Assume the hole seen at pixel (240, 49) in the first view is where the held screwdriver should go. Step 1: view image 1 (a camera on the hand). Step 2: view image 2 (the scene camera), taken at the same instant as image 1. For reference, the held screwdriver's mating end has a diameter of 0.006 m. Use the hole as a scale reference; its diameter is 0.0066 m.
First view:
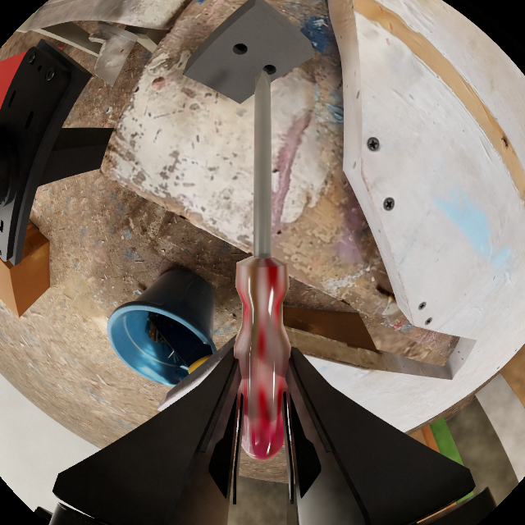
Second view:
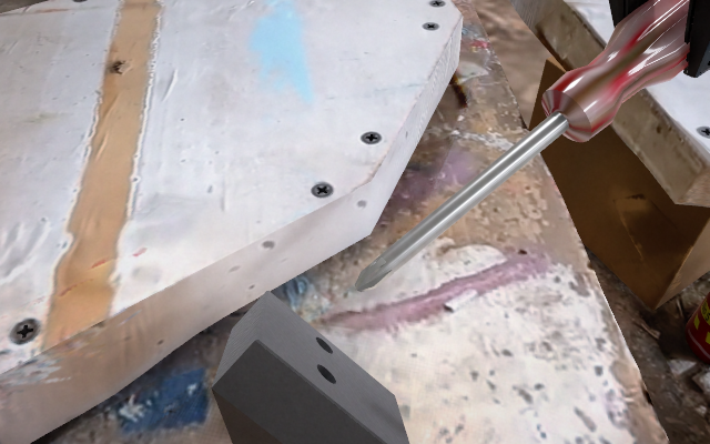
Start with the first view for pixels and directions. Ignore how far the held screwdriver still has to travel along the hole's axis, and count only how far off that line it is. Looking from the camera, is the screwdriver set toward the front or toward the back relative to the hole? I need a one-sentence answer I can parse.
It is set toward the front.
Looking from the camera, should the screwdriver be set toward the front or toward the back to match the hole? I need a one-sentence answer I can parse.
It should be set toward the back.
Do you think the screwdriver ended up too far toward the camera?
Yes
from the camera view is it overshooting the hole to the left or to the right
to the right
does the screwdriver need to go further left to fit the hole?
yes
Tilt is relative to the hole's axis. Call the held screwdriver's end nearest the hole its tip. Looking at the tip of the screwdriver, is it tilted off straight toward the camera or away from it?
Toward
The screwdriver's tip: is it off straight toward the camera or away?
Toward, by 15°.
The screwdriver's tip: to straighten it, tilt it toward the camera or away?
Away, by 15°.
